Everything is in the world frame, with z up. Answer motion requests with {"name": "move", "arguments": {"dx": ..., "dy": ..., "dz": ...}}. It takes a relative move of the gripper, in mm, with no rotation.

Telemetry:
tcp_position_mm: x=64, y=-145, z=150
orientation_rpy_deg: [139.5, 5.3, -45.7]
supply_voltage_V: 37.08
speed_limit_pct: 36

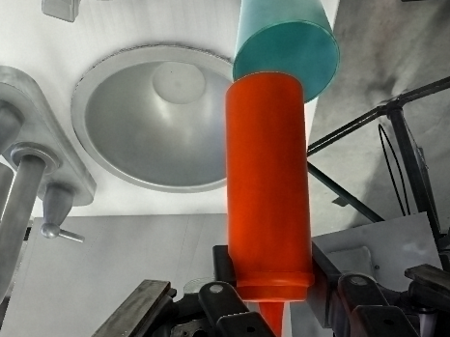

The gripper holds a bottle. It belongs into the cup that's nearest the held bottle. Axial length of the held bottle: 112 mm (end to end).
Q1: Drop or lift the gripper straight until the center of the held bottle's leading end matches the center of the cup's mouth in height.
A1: {"name": "move", "arguments": {"dx": 0, "dy": 0, "dz": -13}}
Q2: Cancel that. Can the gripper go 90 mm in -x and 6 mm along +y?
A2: {"name": "move", "arguments": {"dx": -90, "dy": 6, "dz": 0}}
